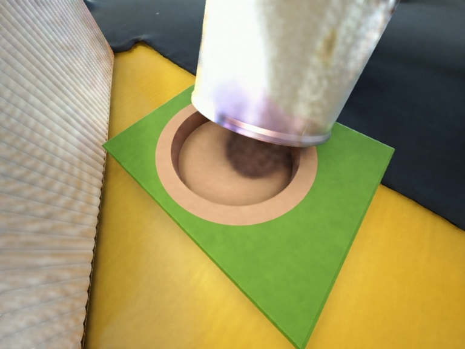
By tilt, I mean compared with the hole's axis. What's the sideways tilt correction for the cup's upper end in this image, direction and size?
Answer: Left, 11.2°

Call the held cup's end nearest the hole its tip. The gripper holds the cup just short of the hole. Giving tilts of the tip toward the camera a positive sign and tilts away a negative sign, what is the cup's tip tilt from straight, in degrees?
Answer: +23.8°

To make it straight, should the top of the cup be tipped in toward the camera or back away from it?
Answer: It should be tipped 23.8 degrees in toward the camera.

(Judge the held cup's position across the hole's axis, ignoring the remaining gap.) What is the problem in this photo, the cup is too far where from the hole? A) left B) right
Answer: B

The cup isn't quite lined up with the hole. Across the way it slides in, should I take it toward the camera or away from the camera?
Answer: toward
